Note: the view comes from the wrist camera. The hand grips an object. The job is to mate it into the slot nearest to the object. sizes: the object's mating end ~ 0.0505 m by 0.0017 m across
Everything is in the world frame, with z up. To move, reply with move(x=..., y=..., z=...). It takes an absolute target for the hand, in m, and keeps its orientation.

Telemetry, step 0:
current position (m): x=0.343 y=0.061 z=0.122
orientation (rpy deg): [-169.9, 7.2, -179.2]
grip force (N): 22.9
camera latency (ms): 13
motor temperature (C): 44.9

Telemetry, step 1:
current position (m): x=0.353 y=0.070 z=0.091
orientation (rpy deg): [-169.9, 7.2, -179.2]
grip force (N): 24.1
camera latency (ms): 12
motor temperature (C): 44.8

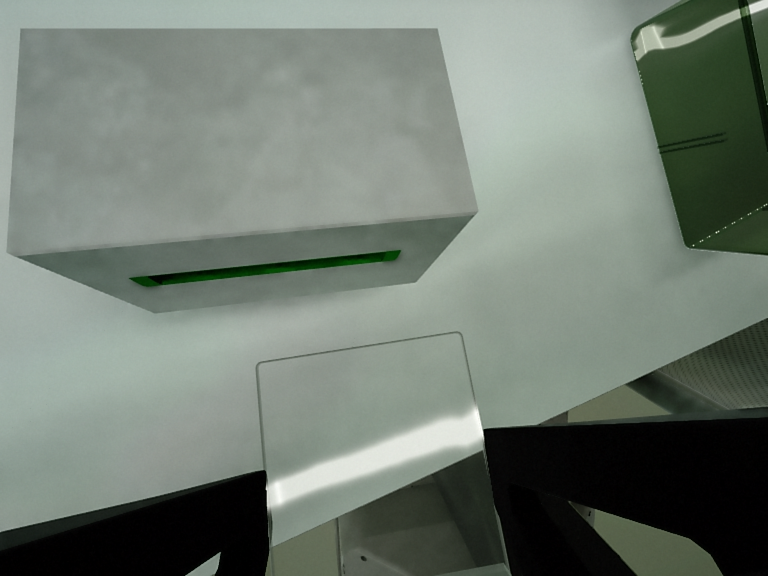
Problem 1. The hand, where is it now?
x=0.353 y=0.070 z=0.091
